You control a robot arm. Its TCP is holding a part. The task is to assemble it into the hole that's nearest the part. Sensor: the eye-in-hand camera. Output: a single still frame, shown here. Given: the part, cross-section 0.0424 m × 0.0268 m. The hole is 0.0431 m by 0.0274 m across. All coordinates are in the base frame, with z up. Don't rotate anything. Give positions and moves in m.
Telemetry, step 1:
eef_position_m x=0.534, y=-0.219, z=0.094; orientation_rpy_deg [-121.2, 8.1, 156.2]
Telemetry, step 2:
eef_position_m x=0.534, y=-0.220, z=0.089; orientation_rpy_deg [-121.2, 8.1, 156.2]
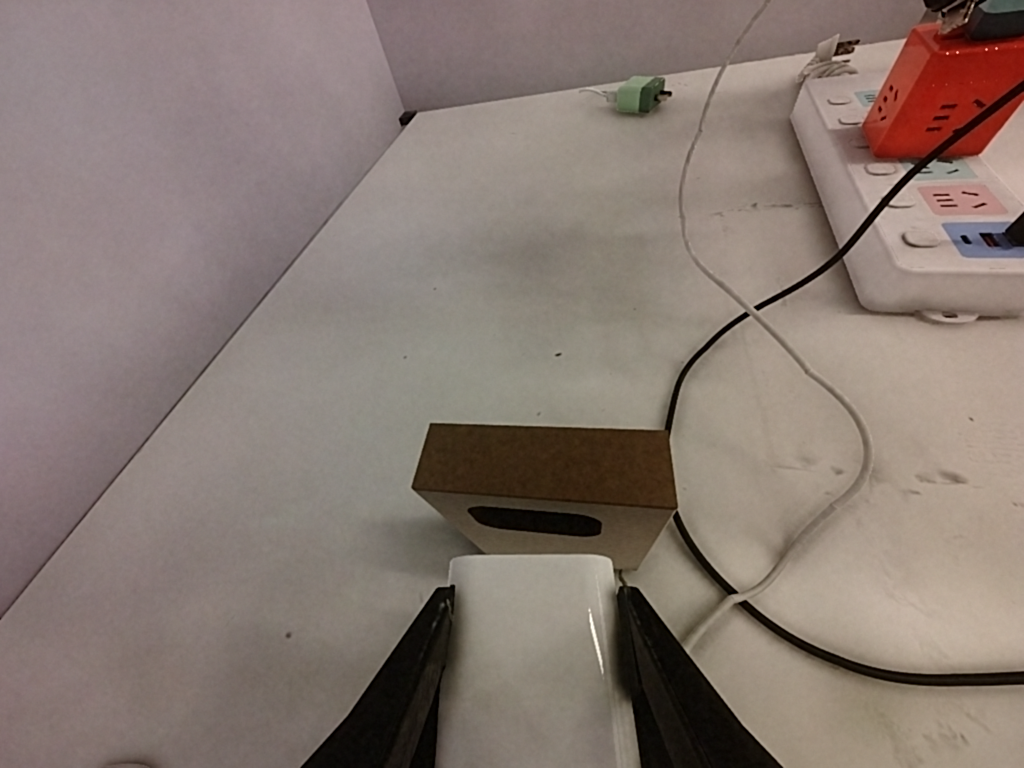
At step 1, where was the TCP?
x=0.534, y=-0.219, z=0.094

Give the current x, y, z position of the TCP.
x=0.534, y=-0.220, z=0.089
